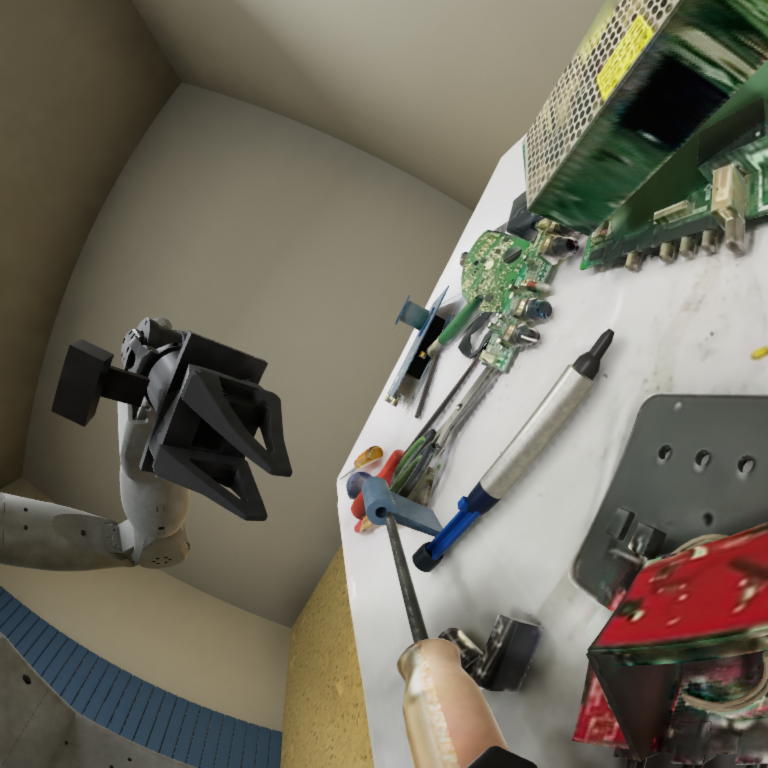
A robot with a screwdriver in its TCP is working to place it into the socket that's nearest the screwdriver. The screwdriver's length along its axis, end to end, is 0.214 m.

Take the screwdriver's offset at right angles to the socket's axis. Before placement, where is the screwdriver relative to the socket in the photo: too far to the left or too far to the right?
It's too far to the right.
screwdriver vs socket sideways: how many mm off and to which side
4.1 mm, right
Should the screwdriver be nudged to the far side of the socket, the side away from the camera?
No
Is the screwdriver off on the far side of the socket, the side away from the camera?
Yes
